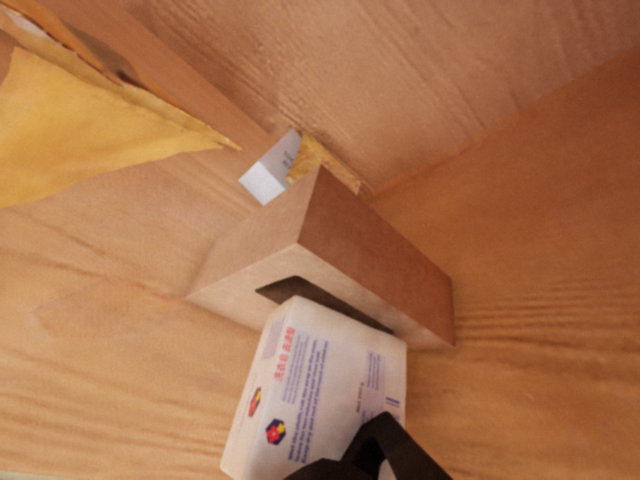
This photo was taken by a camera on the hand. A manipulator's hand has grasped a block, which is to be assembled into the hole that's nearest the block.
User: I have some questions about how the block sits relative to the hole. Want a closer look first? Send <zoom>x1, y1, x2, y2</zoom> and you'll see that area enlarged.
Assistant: <zoom>150, 180, 450, 480</zoom>
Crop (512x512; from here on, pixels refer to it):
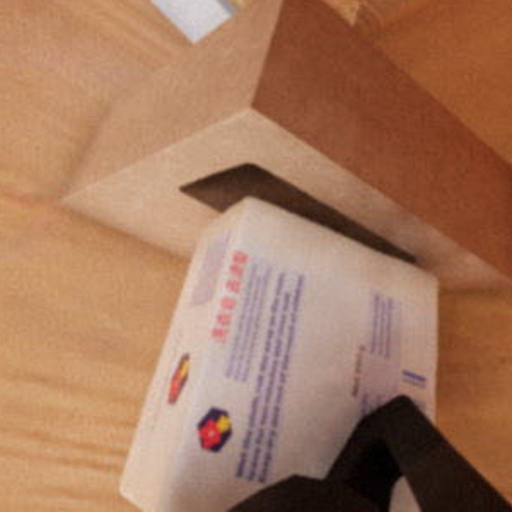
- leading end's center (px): [318, 246]
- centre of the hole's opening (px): [300, 225]
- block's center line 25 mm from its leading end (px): [305, 327]
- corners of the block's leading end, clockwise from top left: [202, 223], [248, 190], [438, 271], [369, 288]
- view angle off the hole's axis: 70°
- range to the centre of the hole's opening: 15.9 cm
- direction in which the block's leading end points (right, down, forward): [0.19, -0.79, 0.58]
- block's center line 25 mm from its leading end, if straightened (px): [303, 328]
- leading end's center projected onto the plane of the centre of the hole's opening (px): [319, 238]
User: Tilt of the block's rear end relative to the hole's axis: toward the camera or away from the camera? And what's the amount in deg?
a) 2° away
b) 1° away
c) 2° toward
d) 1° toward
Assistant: c
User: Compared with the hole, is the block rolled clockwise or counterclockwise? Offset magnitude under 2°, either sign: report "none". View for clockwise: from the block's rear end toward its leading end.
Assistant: counterclockwise
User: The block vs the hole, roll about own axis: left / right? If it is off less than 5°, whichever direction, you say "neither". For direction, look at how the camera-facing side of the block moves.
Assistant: left
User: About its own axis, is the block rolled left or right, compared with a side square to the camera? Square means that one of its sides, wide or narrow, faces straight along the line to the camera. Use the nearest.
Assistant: right
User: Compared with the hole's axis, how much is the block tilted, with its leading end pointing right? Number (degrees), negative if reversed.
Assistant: -1
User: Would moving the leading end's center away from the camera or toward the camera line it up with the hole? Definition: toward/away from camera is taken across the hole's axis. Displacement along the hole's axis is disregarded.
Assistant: toward
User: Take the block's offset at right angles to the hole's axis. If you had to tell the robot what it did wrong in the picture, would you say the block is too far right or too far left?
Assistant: I'd say it's too far right.
